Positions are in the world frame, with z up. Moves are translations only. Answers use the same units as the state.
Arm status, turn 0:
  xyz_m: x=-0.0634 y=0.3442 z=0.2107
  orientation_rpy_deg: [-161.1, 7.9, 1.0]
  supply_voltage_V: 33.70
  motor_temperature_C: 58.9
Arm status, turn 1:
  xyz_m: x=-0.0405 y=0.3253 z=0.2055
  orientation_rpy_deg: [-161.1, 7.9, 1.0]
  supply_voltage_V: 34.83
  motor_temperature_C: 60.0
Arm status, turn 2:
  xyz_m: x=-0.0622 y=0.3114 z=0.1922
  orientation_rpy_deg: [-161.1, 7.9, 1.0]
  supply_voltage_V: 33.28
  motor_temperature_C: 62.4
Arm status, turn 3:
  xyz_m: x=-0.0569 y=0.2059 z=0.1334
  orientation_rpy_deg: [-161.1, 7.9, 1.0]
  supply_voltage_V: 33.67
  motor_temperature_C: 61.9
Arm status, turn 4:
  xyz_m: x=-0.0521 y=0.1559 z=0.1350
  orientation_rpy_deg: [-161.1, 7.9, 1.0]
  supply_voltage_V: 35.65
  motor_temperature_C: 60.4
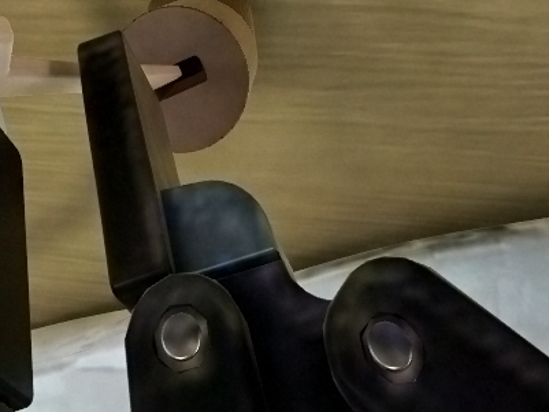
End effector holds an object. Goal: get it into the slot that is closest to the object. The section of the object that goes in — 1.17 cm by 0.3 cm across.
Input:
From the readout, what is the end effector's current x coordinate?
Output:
-0.0521
